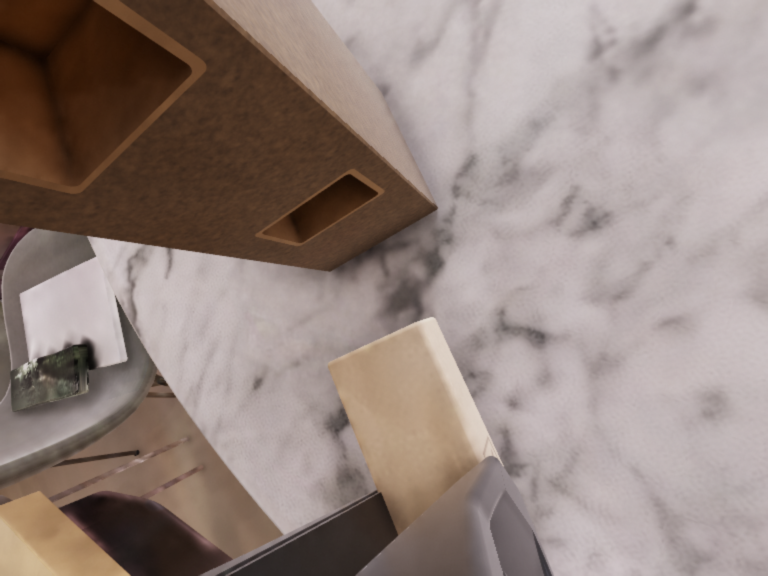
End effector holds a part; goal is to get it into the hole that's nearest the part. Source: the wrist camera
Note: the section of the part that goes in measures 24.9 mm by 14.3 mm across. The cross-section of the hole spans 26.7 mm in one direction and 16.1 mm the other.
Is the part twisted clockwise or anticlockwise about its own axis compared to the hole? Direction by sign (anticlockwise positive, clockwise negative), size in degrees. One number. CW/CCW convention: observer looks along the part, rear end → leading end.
-1
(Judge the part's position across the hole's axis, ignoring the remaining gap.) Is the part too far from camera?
Yes
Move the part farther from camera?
No
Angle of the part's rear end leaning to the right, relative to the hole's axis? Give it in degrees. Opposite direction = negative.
+1
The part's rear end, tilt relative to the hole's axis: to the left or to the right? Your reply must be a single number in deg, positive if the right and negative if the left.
+1
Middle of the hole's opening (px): [321, 213]
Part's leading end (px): [381, 339]
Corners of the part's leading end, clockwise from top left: [324, 363], [418, 320], [434, 315], [352, 353]
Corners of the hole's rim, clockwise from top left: [260, 233], [348, 172], [379, 193], [301, 243]
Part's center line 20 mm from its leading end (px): [416, 419]
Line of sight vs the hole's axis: 64 deg
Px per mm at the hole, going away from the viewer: 1.9
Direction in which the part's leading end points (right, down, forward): [-0.40, -0.90, 0.16]
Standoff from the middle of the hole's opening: 34.1 mm
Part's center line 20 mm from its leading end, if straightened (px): [415, 421]
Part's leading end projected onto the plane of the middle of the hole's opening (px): [330, 215]
